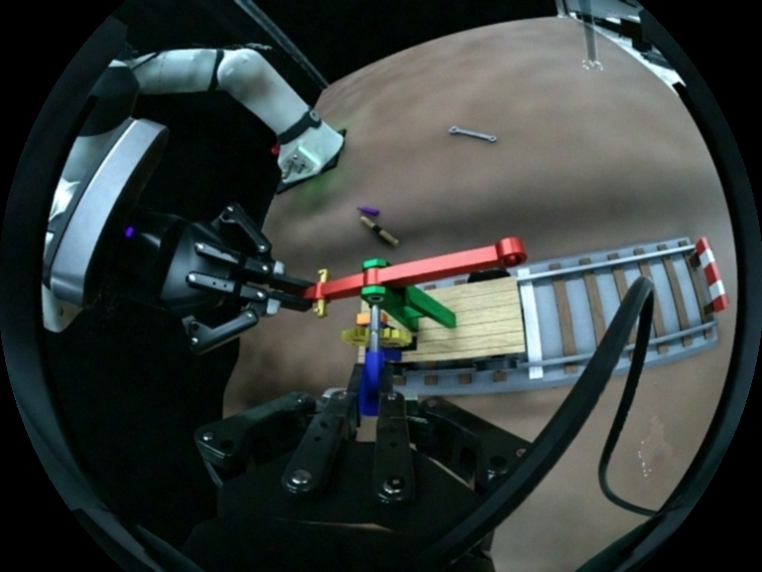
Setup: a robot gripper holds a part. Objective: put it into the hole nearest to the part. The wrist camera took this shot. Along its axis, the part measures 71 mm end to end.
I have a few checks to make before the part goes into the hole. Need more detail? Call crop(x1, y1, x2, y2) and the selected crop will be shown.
crop(330, 260, 430, 360)
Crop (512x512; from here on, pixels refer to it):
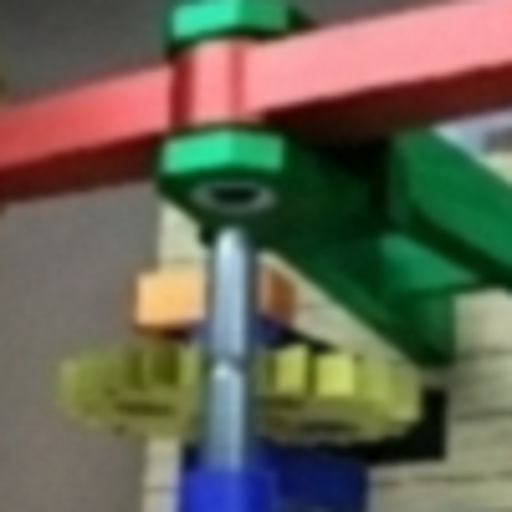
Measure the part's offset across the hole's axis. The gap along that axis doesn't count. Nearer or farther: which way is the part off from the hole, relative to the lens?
Nearer
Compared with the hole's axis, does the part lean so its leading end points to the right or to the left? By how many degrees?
left, 1 deg
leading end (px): (234, 234)
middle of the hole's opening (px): (234, 196)
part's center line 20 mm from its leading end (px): (230, 385)
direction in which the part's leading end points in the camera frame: [0.02, -0.94, 0.35]
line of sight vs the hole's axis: 70 deg
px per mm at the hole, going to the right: 7.3
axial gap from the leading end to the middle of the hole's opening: 8.3 mm
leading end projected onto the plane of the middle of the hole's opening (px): (236, 174)
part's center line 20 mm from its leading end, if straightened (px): (227, 384)
